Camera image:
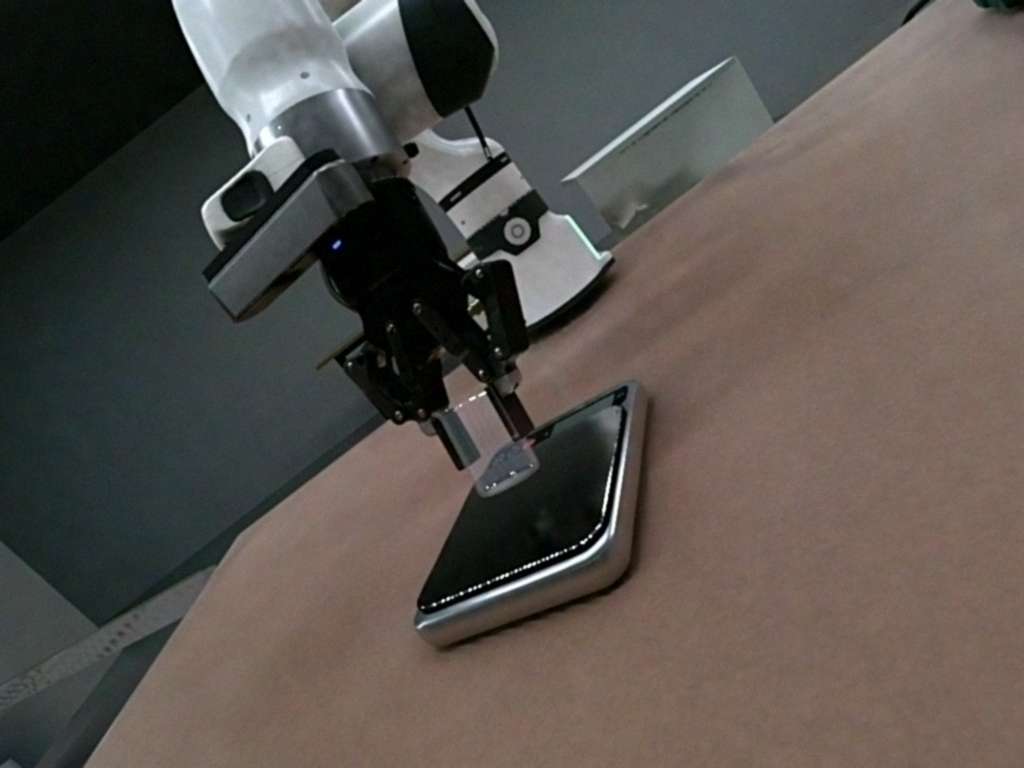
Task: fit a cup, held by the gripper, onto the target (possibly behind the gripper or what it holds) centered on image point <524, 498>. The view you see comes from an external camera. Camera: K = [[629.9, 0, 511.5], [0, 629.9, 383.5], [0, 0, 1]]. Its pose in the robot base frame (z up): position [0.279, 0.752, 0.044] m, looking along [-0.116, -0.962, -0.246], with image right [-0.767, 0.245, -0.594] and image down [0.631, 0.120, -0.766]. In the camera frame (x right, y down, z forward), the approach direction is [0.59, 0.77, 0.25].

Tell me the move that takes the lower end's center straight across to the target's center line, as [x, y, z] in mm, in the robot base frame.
[-0.4, 0.9, 0.0]
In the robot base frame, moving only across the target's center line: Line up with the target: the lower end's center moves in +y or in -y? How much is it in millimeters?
+y, 0.9 mm
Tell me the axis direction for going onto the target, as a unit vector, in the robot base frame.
[0.00, 0.00, -1.00]
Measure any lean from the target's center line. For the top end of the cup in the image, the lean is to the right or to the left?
right
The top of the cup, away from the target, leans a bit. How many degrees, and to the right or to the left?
12° to the right
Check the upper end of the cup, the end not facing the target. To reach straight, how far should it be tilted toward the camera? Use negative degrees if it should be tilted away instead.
14°
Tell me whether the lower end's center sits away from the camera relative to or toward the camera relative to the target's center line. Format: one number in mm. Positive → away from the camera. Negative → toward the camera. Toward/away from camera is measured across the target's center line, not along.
+0.9
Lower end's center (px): (511, 482)
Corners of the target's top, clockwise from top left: (477, 473), (626, 396), (601, 538), (407, 617)
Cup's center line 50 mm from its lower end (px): (475, 413)
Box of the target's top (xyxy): [407, 396, 626, 617]
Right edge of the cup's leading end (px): (539, 467)
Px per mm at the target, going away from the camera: 0.6
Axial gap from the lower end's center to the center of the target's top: 14.0 mm
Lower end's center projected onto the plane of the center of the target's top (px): (524, 498)
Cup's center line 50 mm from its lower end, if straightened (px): (463, 424)
